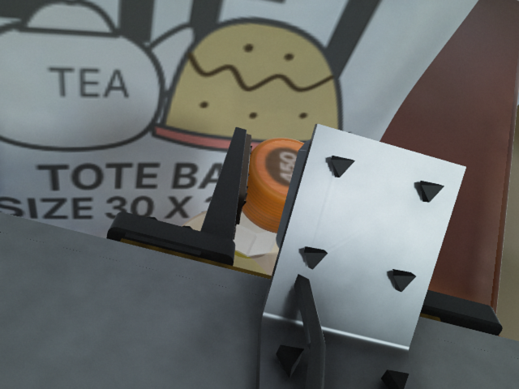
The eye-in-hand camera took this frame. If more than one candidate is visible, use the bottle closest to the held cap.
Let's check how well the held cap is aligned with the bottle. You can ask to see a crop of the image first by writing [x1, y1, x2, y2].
[200, 120, 380, 300]
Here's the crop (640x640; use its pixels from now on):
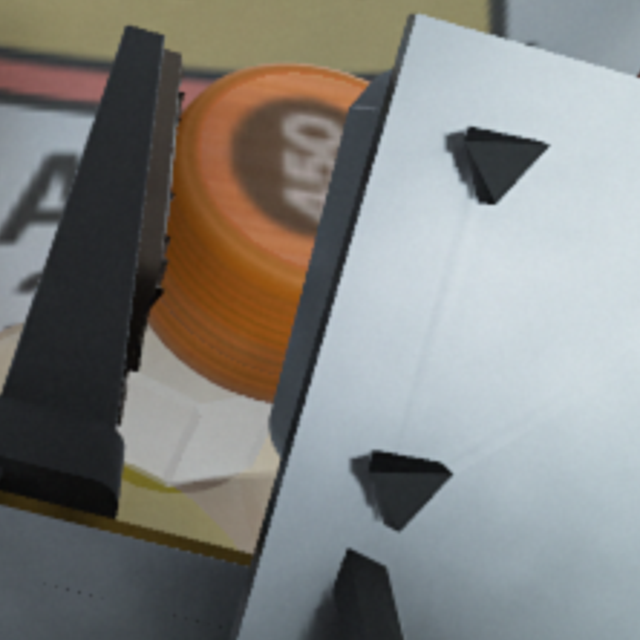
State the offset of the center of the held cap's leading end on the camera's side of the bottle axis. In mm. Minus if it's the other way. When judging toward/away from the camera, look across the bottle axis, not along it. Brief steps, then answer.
Leading end at [272, 281], bottle at [203, 311]
Gap along the axis ≈ 6.2 mm
Pushed straight on, it lands at [256, 314]
Its miss has a component of 19.7 px away from the camera
Scale that way ≈ 7.19 px/mm
Offset = 19.7 / 7.19 = 2.7 mm
=> -2.7
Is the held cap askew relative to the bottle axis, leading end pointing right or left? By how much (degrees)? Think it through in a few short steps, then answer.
Leading end at [272, 281]
10 mm back along its center line: [299, 224]
If it were straight, that would be at [299, 224]
The difference has a component of 0.1 px right
At about 9.79 px/mm, that's 0.1 / 9.79 = 0.0 mm
Its rear end leans asin(0.0 / 10) = 0° that way
=> 0 deg
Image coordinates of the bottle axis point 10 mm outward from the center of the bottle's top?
[227, 257]
